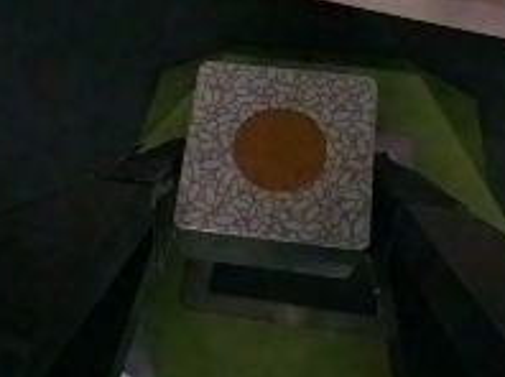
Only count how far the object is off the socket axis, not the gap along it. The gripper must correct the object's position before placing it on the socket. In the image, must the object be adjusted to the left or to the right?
To the right
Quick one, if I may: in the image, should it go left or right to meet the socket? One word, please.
right
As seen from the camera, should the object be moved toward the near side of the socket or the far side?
near
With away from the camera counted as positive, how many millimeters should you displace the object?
-4 mm
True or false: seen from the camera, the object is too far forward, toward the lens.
False
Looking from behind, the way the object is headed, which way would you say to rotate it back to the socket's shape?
Clockwise.
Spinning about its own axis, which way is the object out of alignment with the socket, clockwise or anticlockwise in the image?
It's out anticlockwise.
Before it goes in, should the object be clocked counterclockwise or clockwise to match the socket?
clockwise
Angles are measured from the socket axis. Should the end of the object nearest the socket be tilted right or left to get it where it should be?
right
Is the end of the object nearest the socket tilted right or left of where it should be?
left
